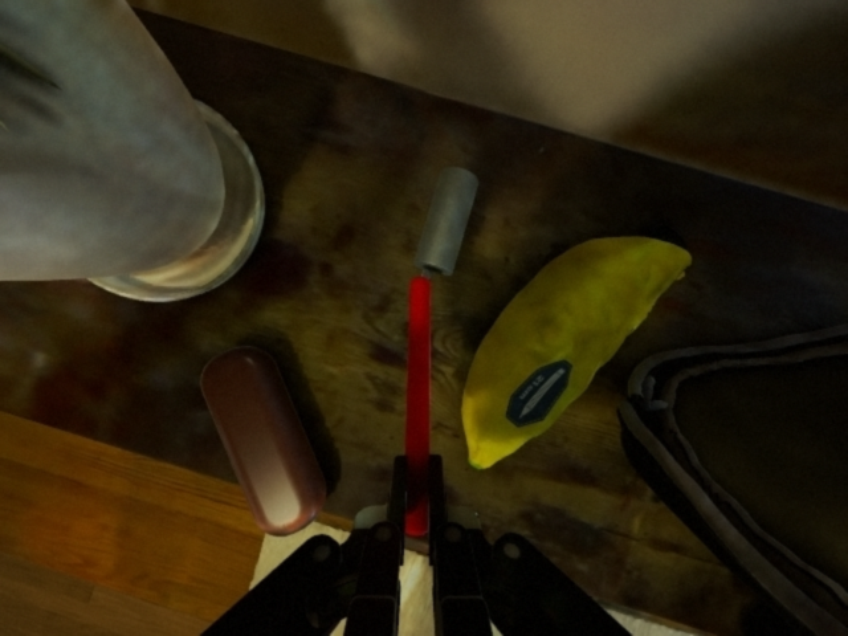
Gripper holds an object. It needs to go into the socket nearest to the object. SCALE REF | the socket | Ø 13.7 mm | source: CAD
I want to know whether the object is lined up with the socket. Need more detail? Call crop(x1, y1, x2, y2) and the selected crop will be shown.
crop(340, 220, 480, 360)
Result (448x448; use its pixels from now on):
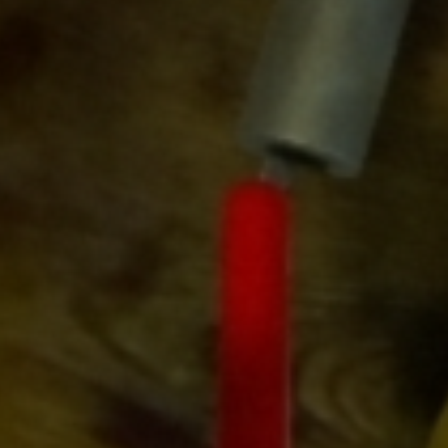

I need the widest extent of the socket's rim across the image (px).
71 px

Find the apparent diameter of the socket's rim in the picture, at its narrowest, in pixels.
15 px

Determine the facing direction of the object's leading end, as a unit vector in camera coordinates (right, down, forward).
[0.01, -0.94, 0.33]

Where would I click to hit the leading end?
(257, 190)

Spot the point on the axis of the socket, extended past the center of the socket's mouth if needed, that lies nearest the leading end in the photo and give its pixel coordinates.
(282, 205)

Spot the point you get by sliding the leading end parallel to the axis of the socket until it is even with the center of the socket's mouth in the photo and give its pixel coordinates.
(272, 139)

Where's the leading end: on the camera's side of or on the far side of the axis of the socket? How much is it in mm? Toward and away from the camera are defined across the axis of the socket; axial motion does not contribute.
Hard to tell from this view: probably between 14 mm to the camera's side and 3 mm to the far side. I'd look again from closer, or from another side.

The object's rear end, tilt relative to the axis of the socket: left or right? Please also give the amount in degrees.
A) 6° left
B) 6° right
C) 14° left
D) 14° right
D

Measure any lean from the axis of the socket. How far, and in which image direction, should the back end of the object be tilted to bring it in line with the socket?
14° to the left

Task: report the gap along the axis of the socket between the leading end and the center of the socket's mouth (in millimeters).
10 mm

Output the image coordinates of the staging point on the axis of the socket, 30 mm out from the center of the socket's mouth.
(253, 303)

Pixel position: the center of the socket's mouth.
(297, 156)

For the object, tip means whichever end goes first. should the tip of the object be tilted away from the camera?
no

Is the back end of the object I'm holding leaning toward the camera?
Yes.

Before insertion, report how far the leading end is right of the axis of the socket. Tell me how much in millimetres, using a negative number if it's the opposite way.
-5

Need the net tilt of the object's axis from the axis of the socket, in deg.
23°
